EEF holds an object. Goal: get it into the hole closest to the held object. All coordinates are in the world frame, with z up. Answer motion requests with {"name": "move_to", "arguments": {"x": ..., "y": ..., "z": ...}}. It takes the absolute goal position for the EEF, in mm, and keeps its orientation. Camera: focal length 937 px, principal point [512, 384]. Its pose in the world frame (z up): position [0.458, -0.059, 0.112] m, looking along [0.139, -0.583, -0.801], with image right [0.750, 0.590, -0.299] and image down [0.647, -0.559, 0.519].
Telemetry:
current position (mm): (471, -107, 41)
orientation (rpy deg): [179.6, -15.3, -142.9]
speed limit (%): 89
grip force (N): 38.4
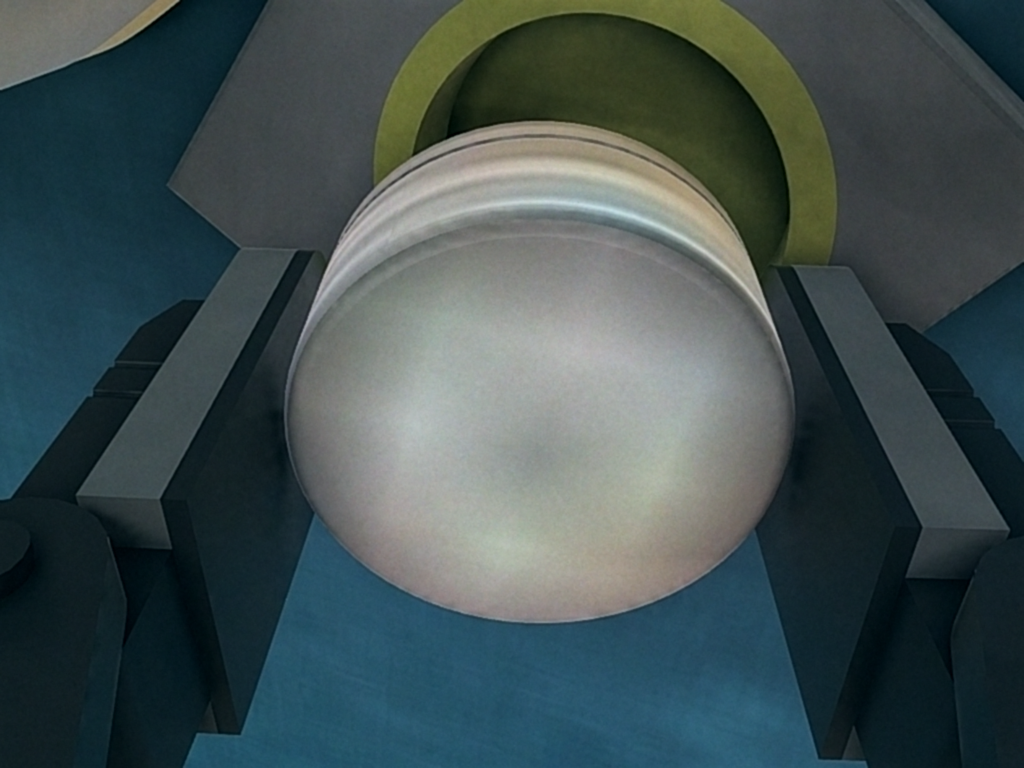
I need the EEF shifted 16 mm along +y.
{"name": "move_to", "arguments": {"x": 471, "y": -91, "z": 41}}
